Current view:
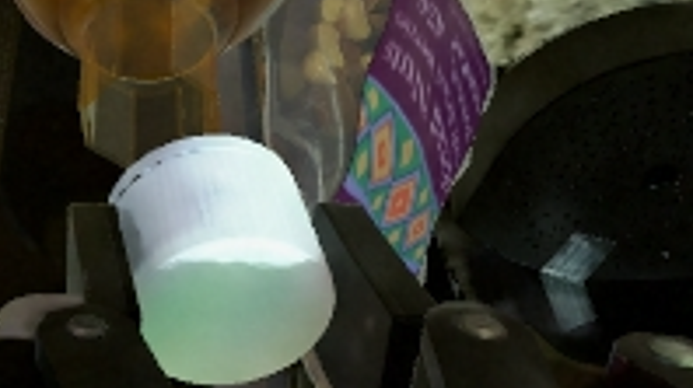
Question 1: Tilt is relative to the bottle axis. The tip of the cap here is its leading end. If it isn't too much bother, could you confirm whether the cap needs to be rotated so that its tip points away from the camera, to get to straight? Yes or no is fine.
No
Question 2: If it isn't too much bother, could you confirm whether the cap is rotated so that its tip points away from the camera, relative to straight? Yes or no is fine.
Yes
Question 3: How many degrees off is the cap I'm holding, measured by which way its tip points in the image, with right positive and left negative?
-5°
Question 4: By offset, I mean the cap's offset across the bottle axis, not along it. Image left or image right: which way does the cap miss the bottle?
Image right
